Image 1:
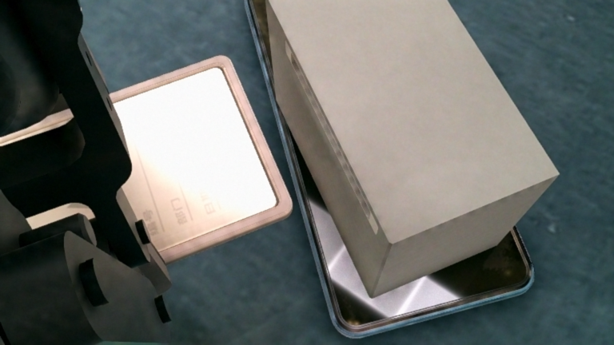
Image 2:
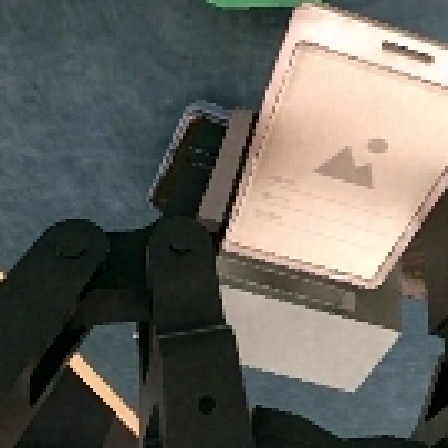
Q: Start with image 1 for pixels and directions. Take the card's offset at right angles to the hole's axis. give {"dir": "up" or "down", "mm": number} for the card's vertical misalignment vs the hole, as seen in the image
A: {"dir": "up", "mm": 7.8}

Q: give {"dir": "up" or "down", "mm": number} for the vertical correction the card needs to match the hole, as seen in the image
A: {"dir": "down", "mm": 7.8}

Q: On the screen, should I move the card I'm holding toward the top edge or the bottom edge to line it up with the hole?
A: bottom
